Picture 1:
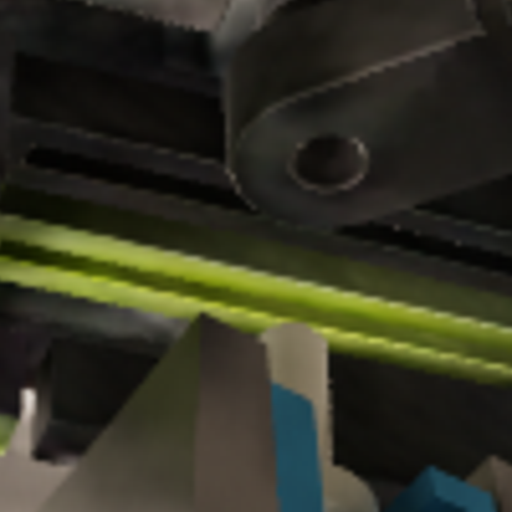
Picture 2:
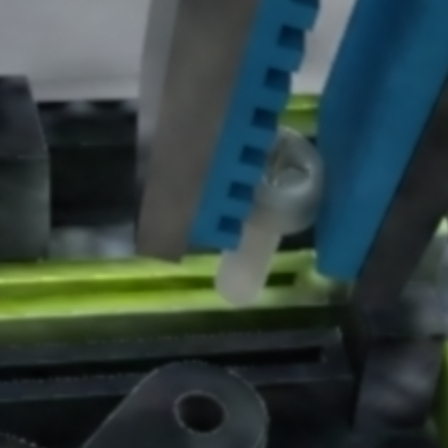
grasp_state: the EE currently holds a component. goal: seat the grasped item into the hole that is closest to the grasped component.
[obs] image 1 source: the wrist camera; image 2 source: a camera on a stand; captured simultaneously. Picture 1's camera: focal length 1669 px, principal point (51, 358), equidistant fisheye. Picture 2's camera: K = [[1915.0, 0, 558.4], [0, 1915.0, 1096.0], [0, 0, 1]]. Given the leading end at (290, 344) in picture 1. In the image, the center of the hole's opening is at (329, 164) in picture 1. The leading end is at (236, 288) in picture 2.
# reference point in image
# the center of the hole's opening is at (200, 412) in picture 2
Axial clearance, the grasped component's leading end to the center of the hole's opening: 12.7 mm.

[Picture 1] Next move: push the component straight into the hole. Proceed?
No. Swing the component's back end 2° right and 9° to the far side, pivoting on its leading end. Move the component 3.1 mm right. Then slide it straight in.
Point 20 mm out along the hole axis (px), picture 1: (359, 447)
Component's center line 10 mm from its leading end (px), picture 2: (263, 207)
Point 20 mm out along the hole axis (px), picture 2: (216, 239)
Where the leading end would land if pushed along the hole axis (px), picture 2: (225, 394)
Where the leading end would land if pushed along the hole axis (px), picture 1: (276, 173)
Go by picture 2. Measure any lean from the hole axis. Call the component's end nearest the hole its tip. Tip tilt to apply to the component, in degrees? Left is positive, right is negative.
-8°
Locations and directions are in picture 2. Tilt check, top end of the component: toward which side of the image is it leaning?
Right
